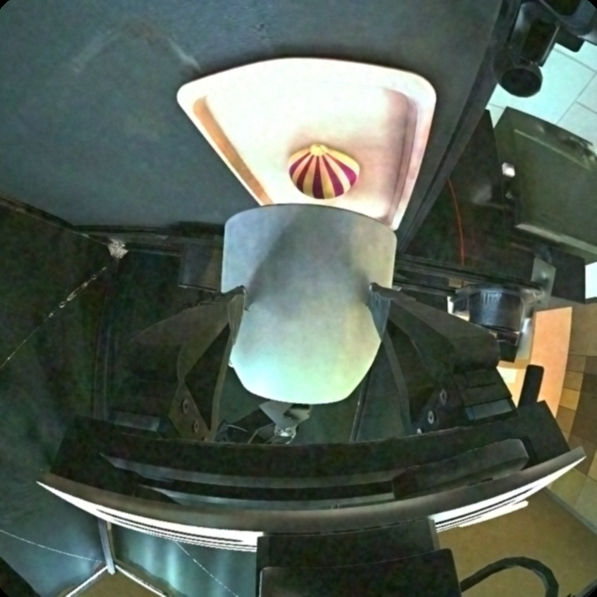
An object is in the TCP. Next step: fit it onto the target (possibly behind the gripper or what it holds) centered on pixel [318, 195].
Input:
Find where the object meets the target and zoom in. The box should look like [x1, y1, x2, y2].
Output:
[150, 110, 390, 350]
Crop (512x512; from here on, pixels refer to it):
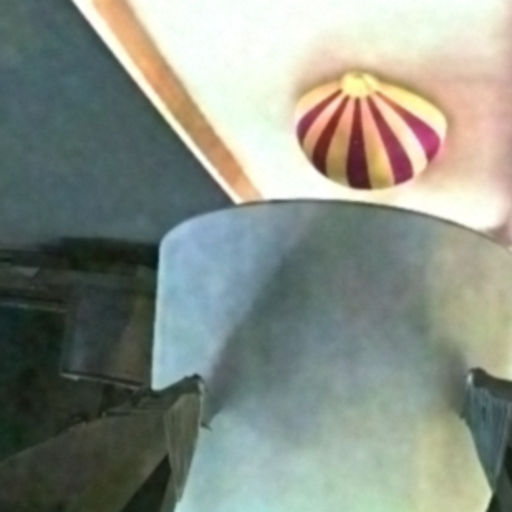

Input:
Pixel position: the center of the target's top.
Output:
x=359, y=182

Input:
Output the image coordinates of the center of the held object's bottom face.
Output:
x=342, y=269

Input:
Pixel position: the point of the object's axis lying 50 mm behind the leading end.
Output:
x=329, y=414

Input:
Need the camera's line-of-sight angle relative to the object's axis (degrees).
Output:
72 degrees

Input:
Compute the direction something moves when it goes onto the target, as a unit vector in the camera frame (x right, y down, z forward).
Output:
[0.18, -0.98, 0.08]

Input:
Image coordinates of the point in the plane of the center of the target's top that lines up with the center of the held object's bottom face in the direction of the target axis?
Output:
x=357, y=184

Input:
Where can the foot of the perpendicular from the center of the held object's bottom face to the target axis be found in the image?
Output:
x=343, y=268

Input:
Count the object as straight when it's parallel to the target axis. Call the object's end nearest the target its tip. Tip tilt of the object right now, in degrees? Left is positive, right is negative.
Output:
+5°

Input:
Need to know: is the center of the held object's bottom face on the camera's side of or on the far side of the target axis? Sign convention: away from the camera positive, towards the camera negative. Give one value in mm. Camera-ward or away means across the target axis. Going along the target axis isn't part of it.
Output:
1.8

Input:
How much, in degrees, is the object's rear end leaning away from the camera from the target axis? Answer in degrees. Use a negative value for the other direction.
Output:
0
